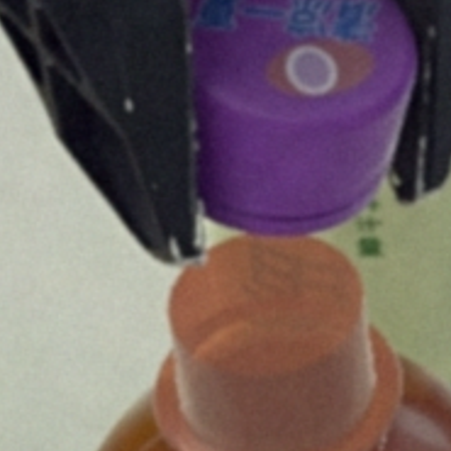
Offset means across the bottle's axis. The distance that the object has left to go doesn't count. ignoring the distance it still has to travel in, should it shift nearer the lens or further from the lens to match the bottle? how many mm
further from the lens, 2.9 mm

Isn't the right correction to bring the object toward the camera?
No

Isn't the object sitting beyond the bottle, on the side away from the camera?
No

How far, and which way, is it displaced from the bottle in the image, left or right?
1.8 mm right

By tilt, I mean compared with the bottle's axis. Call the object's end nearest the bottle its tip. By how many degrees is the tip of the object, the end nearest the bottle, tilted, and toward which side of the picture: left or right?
15° to the left

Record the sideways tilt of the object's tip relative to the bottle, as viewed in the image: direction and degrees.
Left, 15°

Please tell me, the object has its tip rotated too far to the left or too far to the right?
Too far to the left.

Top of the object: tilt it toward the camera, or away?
Away
